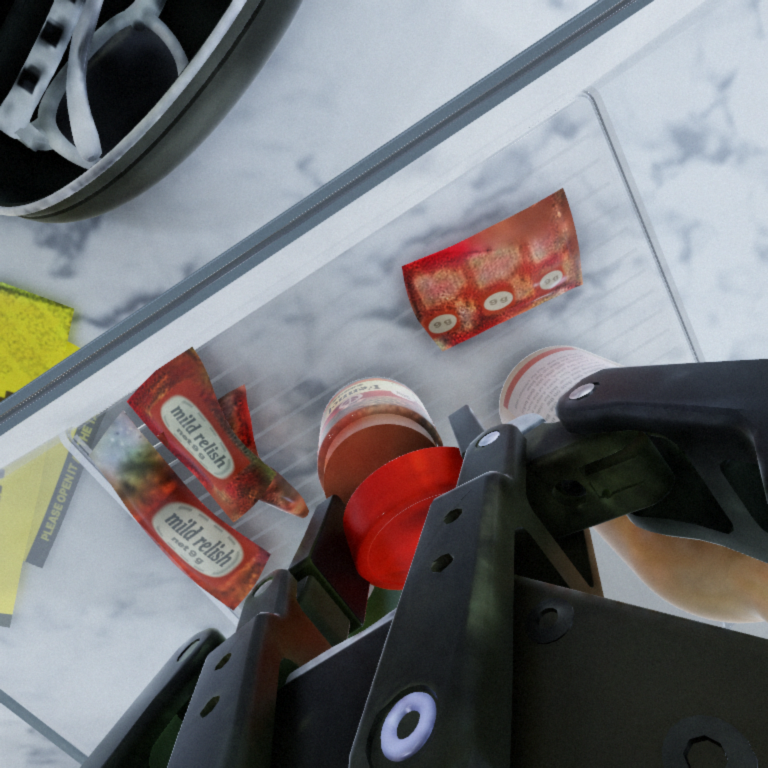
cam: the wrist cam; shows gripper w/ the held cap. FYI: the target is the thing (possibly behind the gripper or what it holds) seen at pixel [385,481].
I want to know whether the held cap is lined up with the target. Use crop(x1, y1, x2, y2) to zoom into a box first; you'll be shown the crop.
crop(310, 300, 620, 610)
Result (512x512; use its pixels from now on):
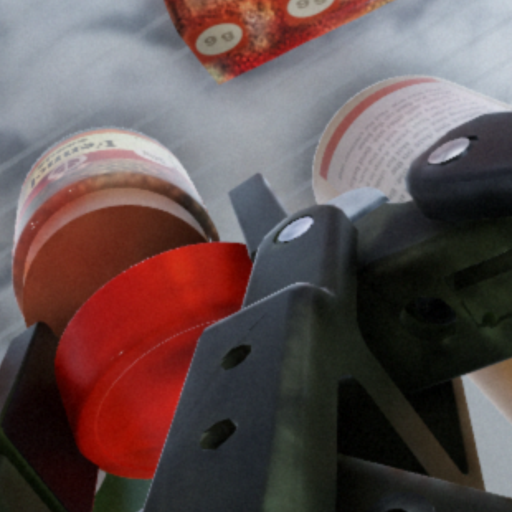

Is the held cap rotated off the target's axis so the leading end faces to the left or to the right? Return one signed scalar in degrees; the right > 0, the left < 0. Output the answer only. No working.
-7

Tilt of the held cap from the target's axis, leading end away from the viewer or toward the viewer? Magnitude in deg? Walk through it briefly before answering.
If it were straight, the held cap would be seen about 33° from end-on
It's seen about 55° from end-on
Its back end leans 55 - 33 = 22° away from the viewer, so its leading end points toward the viewer
Answer: 22° toward

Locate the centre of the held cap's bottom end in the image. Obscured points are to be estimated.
(179, 337)

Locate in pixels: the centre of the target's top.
(124, 299)

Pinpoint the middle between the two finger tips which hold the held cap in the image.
(164, 294)

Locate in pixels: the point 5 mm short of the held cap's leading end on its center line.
(189, 359)

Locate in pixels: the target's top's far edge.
(147, 384)

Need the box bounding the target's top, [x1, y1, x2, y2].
[22, 204, 224, 387]

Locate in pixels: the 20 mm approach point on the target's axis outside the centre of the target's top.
(136, 356)

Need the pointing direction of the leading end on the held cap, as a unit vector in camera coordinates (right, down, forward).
[-0.30, -0.56, 0.77]

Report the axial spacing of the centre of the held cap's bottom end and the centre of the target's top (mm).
16.8

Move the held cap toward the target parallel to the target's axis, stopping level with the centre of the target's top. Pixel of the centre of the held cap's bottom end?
(164, 291)

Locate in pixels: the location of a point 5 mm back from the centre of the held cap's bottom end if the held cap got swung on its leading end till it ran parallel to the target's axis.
(184, 353)

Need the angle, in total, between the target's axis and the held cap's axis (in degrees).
23
